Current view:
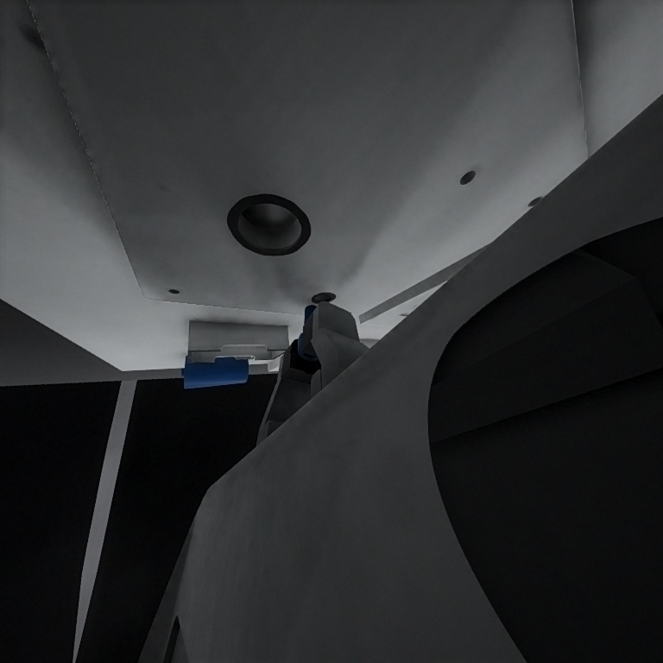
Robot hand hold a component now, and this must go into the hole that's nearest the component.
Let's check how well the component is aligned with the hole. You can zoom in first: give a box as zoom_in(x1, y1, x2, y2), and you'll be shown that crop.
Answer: zoom_in(280, 260, 380, 360)
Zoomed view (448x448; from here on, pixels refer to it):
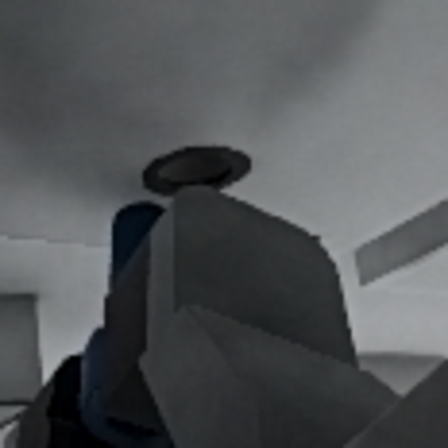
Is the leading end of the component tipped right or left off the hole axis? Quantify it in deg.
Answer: Right, 4 deg
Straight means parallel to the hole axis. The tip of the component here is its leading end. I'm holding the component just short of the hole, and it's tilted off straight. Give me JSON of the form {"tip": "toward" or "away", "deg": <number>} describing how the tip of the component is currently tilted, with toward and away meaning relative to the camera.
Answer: {"tip": "away", "deg": 28}
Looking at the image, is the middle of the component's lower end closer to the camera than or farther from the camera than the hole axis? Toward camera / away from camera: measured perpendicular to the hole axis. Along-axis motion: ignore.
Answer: Farther
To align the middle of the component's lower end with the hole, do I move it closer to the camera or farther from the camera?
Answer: Closer
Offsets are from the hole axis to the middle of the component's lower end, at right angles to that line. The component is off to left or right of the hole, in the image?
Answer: Left
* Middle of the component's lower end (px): (146, 227)
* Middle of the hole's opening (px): (196, 172)
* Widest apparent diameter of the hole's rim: 76 px
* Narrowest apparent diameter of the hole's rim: 33 px
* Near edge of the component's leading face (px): (142, 200)
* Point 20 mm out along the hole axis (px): (220, 336)
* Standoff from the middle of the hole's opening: 3.8 mm
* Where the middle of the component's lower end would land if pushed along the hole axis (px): (142, 198)
